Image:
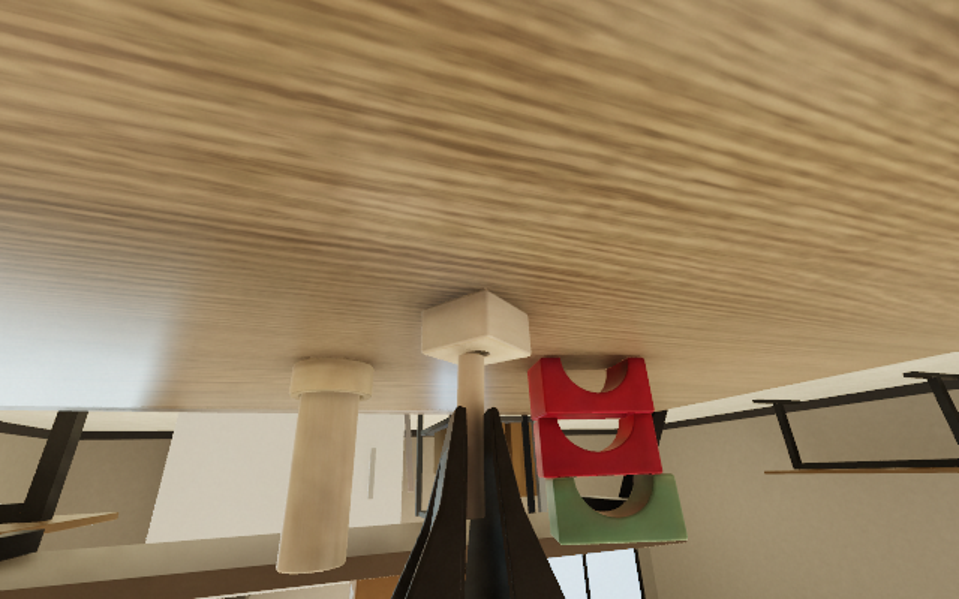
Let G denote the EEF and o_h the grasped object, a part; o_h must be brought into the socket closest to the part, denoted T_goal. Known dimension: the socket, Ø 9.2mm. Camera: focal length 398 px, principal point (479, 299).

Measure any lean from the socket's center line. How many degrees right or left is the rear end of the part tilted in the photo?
2.0° left.
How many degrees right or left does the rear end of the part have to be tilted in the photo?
2.0° right.
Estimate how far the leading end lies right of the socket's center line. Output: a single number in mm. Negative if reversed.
-1.9
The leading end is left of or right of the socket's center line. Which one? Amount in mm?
Left, 1.9 mm
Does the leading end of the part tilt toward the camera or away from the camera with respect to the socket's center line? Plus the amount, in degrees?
Toward, 0.1°
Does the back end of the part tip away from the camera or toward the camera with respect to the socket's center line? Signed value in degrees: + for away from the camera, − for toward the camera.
0.1
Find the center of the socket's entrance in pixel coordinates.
(476, 354)
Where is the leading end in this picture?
(471, 356)
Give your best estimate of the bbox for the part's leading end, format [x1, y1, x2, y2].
[457, 352, 484, 359]
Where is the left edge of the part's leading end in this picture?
(457, 356)
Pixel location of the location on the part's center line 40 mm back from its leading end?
(470, 485)
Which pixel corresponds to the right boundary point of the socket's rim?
(489, 354)
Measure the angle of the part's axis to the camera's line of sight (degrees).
74.9°
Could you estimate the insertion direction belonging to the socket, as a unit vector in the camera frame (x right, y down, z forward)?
[-0.04, -0.92, 0.39]
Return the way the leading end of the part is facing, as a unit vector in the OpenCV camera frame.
[0.00, -0.92, 0.39]
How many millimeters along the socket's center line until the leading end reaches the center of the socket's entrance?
2.1 mm
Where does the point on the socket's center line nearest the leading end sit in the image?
(476, 360)
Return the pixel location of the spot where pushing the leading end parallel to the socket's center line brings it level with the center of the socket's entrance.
(470, 350)
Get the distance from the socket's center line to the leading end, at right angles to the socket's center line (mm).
6.2 mm
